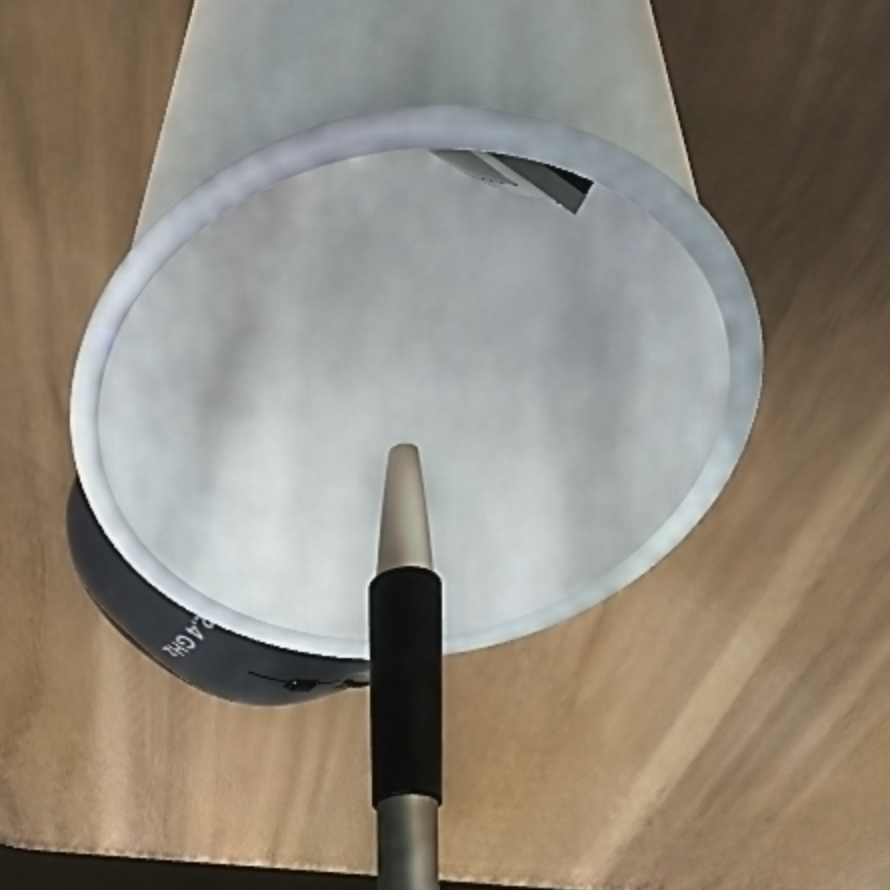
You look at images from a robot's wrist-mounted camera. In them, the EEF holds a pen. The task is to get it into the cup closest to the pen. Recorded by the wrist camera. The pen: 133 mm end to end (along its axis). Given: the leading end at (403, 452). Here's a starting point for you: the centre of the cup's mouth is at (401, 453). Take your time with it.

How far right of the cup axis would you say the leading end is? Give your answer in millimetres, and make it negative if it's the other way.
+0.2
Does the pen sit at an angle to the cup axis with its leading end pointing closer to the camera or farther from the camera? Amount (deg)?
Closer, 11°
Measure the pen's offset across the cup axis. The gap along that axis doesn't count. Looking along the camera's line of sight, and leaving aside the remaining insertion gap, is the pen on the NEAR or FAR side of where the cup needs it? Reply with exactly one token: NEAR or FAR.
NEAR
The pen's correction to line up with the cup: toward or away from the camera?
Away
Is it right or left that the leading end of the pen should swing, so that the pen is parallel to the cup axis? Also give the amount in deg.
Right, 1°
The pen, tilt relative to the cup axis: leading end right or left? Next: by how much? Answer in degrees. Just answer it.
Left, 1°
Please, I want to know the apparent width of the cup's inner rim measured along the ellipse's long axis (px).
640 px
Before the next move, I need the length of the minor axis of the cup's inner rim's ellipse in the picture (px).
491 px
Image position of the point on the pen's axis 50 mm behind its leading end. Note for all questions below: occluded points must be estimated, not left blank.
(407, 815)
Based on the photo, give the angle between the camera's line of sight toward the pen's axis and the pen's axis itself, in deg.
57°
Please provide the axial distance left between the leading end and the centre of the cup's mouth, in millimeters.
1.1 mm
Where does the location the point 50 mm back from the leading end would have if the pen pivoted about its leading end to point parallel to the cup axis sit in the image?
(400, 782)
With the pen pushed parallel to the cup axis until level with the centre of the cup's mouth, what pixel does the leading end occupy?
(403, 445)
